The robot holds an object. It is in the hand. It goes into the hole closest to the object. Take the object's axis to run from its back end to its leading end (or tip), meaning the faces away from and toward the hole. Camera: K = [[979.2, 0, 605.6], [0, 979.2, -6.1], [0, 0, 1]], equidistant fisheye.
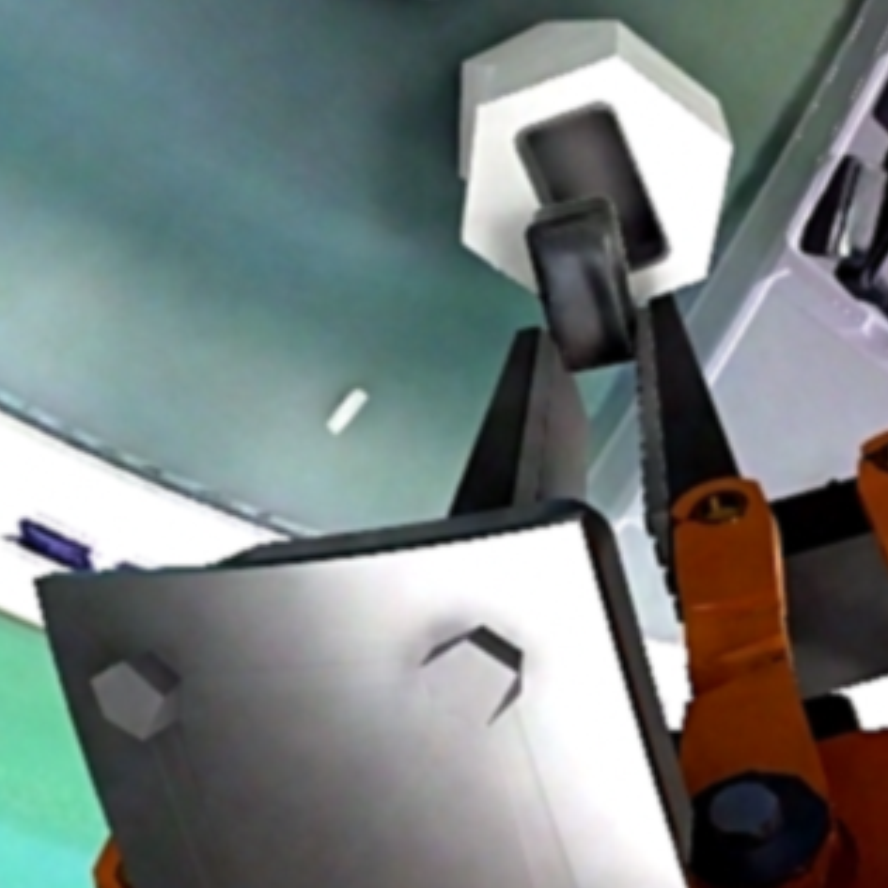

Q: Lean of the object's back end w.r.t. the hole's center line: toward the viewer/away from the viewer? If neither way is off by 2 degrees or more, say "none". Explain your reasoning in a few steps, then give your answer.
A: If it were straight, the object would be seen about 27° from end-on
It's seen about 17° from end-on
Its back end leans 27 - 17 = 10° toward the viewer, so its leading end points away from the viewer
Answer: Toward
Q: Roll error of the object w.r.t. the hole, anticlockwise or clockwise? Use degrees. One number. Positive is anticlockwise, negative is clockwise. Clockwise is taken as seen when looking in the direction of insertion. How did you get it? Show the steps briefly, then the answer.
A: Across its leading end, its midline runs from (546, 282) to (627, 265)
Matched to the hole, that would run from (548, 287) to (626, 260)
So it's rolled about 8° clockwise
Answer: -8
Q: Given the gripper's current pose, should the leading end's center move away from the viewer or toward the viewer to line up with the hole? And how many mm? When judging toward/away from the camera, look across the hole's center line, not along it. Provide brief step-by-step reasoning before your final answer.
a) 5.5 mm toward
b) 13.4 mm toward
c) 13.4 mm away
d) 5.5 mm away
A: Leading end at (587, 274), hole at (593, 197)
Gap along the axis ≈ 2.9 mm
Pushed straight in, it lands at (587, 266)
Its miss has a component of 69.7 px away from the viewer
Scale that way ≈ 5.19 px/mm
Offset = 69.7 / 5.19 = 13.4 mm
Answer: b
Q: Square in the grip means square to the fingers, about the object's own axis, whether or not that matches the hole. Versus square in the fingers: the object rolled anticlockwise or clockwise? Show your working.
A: Across its leading end, its midline runs from (546, 282) to (627, 265)
Square in the fingers, that would run from (547, 283) to (627, 263)
So it's rolled about 2° clockwise
Answer: Clockwise
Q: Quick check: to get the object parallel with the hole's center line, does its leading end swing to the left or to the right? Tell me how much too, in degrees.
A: Left, 1 degree
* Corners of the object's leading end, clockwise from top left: (528, 209), (610, 191), (644, 335), (565, 351)
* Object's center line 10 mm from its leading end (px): (584, 292)
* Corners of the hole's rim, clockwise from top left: (515, 137), (608, 103), (669, 253), (579, 283)
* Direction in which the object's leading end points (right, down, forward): [0.02, -0.02, 1.00]
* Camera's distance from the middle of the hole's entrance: 16.9 cm
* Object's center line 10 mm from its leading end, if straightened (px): (585, 300)
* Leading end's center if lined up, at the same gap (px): (593, 203)
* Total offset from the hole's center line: 13.4 mm
